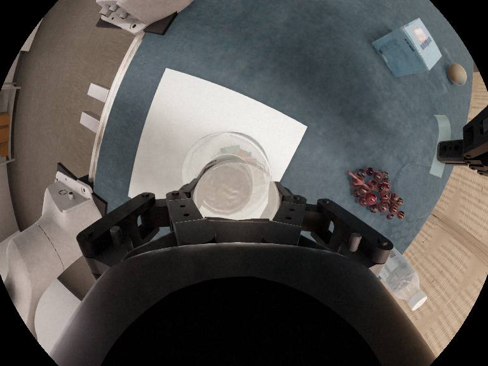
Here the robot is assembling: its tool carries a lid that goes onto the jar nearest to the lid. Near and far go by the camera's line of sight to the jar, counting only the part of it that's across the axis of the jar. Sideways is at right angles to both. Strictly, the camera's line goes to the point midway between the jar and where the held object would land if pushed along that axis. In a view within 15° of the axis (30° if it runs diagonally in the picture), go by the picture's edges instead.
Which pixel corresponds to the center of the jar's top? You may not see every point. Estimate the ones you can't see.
[222, 190]
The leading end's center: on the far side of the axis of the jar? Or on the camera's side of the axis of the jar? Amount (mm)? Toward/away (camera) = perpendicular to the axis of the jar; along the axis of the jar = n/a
Camera's side, 9.4 mm
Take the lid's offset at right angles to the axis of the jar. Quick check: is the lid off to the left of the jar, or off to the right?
It's off to the right.
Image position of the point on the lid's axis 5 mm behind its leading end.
[236, 203]
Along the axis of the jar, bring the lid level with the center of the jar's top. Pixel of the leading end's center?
[239, 185]
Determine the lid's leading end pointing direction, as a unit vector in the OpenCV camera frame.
[-0.04, -0.29, 0.96]
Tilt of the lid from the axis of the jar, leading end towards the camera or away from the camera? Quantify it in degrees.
Away, 2°
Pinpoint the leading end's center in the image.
[236, 200]
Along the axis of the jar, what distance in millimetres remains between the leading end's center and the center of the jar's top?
33.6 mm
